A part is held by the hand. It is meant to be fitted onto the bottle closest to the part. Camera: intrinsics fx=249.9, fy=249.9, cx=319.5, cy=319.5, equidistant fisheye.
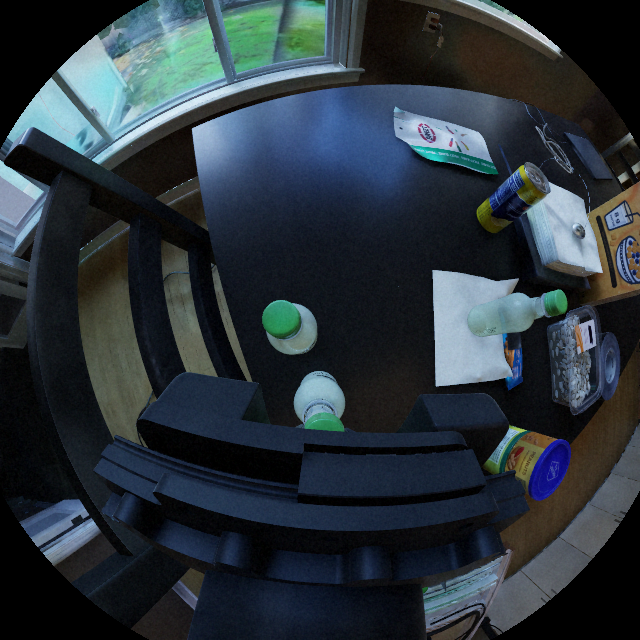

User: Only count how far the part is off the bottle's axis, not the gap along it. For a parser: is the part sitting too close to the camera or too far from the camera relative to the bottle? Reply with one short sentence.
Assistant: It is too far from the camera.
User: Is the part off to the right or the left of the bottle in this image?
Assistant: The right
